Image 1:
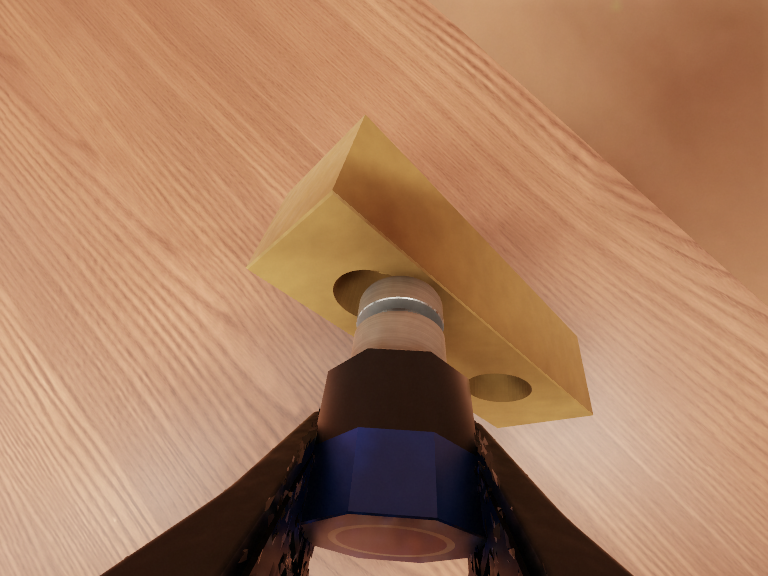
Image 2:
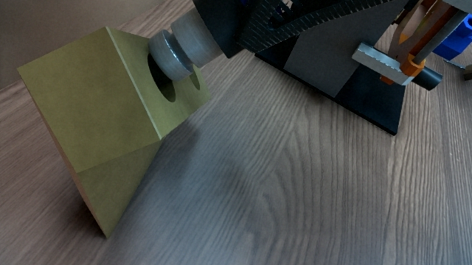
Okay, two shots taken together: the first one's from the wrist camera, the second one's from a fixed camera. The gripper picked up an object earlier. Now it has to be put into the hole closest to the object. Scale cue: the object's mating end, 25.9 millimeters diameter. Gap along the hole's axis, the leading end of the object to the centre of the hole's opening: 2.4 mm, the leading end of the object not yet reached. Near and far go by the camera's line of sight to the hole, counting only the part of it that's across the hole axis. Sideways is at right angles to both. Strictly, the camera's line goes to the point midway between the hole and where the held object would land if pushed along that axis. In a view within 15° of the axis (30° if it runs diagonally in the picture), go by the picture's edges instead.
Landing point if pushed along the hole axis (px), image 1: [401, 298]
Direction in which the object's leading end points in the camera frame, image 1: [0.06, -0.68, 0.73]
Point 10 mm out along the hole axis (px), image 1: [367, 323]
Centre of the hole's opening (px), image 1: [373, 298]
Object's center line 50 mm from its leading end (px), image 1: [393, 470]
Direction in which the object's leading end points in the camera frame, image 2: [-0.85, 0.49, 0.19]

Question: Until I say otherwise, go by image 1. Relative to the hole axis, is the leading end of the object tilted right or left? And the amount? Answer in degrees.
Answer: Left, 5 deg

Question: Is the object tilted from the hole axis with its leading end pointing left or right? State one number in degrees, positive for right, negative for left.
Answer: -5
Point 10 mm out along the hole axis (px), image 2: [179, 70]
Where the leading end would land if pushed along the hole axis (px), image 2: [159, 63]

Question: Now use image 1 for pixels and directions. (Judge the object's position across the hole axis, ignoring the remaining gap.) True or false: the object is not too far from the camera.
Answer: True

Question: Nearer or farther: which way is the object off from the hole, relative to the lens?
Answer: Nearer

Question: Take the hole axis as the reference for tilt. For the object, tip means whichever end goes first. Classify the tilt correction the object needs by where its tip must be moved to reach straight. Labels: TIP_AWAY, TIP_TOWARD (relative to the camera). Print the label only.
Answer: TIP_TOWARD

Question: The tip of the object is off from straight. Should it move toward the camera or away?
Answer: toward
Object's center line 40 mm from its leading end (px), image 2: [227, 18]
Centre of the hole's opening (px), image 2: [162, 78]
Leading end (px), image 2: [163, 61]

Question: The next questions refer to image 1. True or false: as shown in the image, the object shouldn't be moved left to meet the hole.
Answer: False
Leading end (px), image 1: [400, 304]

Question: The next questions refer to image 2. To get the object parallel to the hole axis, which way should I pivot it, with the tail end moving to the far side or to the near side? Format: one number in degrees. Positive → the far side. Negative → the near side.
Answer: 0
